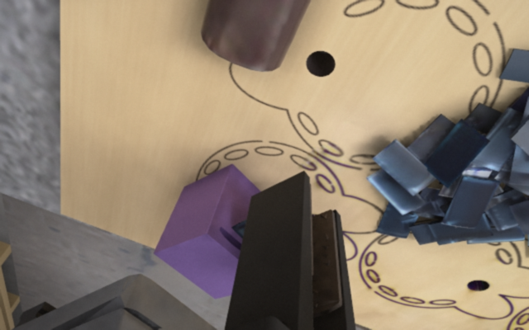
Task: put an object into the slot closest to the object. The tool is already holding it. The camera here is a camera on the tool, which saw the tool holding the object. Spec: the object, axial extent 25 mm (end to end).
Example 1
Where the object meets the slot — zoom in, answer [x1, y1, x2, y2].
[190, 170, 290, 270]
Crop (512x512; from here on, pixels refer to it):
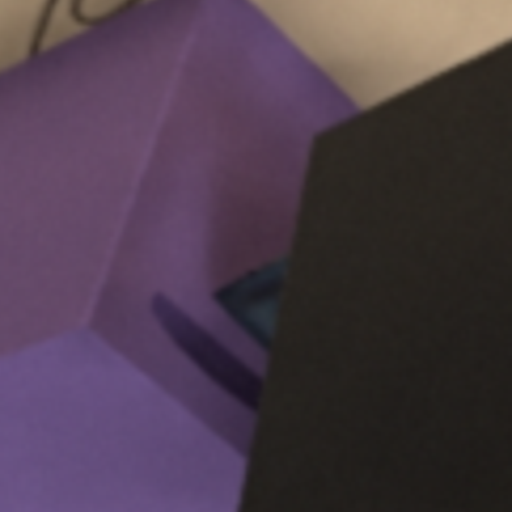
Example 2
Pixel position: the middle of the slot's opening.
(222, 366)
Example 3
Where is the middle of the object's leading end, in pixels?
(270, 350)
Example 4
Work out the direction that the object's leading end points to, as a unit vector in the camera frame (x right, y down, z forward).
[-0.80, 0.48, 0.35]
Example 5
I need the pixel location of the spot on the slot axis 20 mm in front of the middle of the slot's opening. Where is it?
(405, 304)
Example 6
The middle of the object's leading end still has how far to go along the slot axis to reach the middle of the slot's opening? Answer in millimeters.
1.2 mm
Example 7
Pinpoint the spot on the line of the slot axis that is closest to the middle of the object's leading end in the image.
(232, 363)
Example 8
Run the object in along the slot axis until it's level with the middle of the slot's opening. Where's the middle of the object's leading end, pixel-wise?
(260, 353)
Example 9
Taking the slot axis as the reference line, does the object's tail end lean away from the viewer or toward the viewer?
Away
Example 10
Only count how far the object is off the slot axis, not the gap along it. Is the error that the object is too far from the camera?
Yes
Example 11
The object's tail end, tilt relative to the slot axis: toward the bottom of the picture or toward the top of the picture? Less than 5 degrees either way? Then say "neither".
Up
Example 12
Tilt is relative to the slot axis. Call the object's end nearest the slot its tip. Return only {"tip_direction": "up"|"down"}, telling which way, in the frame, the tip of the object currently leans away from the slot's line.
{"tip_direction": "down"}
